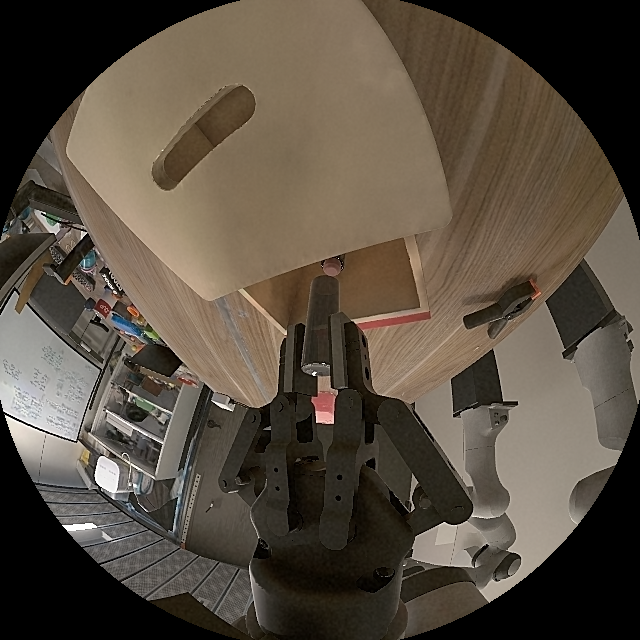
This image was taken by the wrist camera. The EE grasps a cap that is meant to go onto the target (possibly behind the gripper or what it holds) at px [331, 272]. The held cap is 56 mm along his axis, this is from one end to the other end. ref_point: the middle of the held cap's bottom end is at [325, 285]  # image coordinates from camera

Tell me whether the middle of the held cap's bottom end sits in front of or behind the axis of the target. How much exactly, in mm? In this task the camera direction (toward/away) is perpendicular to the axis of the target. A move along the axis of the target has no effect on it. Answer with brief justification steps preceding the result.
Leading end at [325, 285], target at [331, 272]
Gap along the axis ≈ 9.8 mm
Pushed straight on, it lands at [327, 275]
Its miss has a component of 3.9 px away from the viewer
Scale that way ≈ 1.11 px/mm
Offset = 3.9 / 1.11 = 3.5 mm
Answer: behind, 3.5 mm
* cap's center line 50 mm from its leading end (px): [320, 358]
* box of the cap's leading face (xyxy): [310, 275, 340, 295]
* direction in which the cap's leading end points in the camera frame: [0.07, -0.82, 0.57]
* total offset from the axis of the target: 4.0 mm
